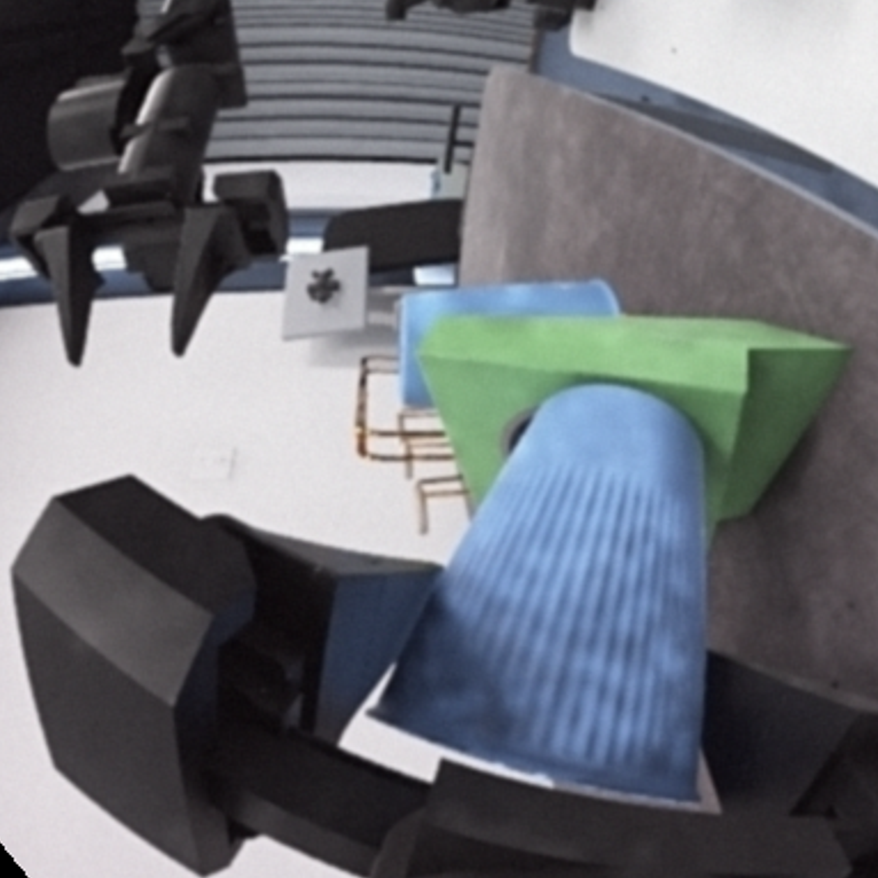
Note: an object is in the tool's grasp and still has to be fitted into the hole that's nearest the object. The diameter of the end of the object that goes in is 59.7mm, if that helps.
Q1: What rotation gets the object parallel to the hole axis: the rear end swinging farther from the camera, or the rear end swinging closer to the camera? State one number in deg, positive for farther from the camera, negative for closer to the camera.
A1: 0

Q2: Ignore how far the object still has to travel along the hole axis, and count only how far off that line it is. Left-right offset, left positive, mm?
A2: -6.9 mm

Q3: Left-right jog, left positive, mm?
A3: 6.9 mm

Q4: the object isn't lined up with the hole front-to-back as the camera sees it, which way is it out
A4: forward, toward the camera

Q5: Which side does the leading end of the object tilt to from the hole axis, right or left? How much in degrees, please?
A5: 0°

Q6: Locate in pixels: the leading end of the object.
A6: (617, 442)

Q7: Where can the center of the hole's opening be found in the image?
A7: (590, 468)

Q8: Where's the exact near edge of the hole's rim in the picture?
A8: (603, 415)

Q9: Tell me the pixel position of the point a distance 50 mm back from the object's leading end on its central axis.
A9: (582, 577)

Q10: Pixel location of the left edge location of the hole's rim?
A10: (509, 445)

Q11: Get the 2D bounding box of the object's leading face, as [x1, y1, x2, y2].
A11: [535, 381, 702, 490]

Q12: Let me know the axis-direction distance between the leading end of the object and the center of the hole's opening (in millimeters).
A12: 2.2 mm

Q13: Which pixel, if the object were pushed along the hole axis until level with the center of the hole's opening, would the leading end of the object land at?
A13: (618, 437)

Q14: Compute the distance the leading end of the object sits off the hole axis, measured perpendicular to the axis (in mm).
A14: 23.5 mm
